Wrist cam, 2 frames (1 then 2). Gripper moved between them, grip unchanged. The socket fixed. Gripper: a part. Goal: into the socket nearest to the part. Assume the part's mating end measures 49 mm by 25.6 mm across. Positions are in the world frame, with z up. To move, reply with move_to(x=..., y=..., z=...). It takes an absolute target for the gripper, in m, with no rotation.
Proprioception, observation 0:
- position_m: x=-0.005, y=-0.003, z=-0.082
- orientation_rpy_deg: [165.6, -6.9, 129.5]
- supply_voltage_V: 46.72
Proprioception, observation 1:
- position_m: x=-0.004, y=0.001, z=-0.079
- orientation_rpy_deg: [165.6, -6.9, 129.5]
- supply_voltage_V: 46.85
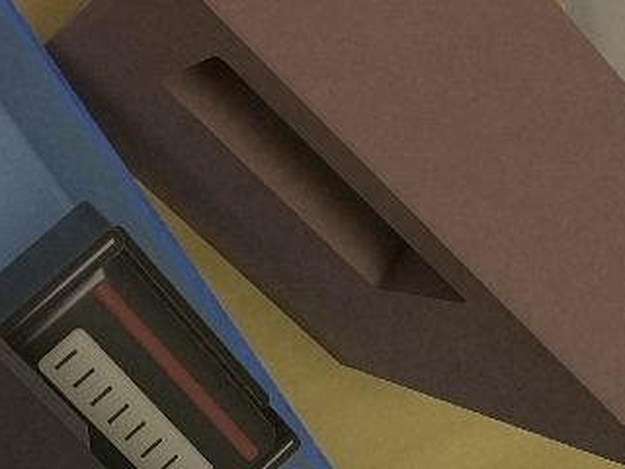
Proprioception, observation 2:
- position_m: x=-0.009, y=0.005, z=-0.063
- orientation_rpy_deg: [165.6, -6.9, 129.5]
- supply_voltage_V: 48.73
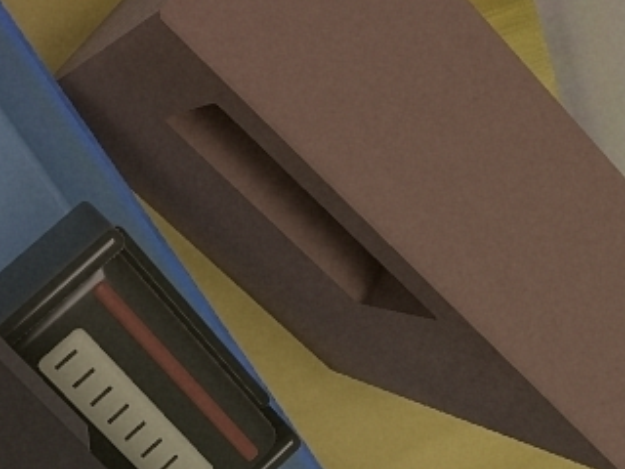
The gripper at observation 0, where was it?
x=-0.005, y=-0.003, z=-0.082

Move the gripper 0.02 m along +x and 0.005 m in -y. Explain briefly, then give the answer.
Now at x=-0.009, y=0.005, z=-0.063
Move by x=0.020, y=-0.005, z=0.000
x: -0.009 + 0.020 = 0.011
y: 0.005 - 0.005 = 0.000
z: -0.063 + 0.000 = -0.063
Answer: move_to(x=0.011, y=0.000, z=-0.063)

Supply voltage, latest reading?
48.73 V
